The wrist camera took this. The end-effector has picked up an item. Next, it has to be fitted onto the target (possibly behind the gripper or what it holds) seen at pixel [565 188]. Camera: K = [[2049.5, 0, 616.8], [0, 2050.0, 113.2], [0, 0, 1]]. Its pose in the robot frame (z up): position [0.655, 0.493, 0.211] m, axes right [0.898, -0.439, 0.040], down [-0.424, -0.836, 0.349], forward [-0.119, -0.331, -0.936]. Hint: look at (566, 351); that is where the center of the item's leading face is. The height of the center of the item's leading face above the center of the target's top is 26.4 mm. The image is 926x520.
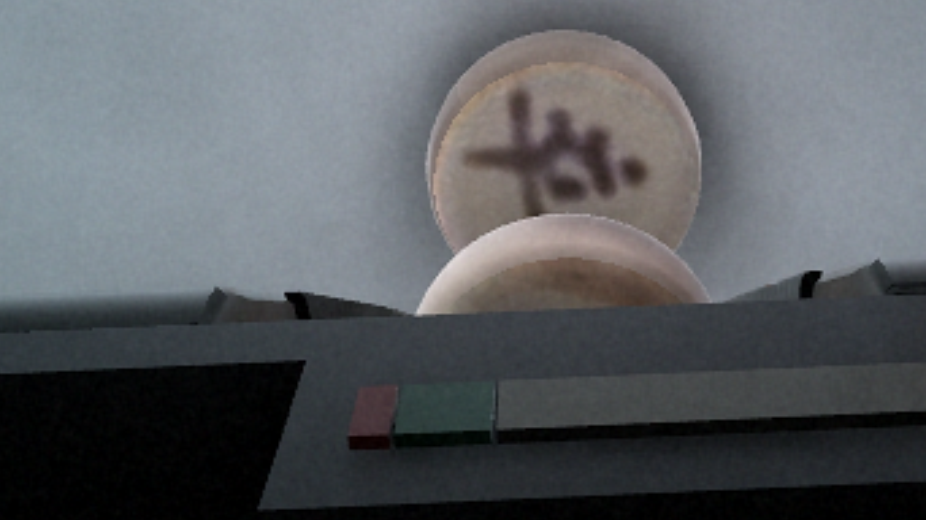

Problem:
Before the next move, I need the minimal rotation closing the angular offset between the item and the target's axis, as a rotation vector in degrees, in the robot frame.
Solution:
[1, 0, 0]
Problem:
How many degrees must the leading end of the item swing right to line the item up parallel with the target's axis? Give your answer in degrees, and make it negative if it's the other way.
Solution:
-0.3
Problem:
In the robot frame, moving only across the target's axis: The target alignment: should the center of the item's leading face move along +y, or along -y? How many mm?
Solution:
+y, 3.3 mm
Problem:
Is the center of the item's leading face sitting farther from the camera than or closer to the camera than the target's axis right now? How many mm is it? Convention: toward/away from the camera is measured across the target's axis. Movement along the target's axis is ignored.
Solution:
Farther, 3.9 mm
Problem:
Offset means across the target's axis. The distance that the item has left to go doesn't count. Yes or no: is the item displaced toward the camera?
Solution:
No
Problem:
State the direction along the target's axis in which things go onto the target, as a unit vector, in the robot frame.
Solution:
[0.00, 0.00, -1.00]
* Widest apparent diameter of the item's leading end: 310 px
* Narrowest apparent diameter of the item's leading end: 280 px
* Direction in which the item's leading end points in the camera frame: [-0.03, -0.33, 0.94]
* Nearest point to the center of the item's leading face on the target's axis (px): (570, 309)
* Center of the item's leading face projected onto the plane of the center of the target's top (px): (561, 225)
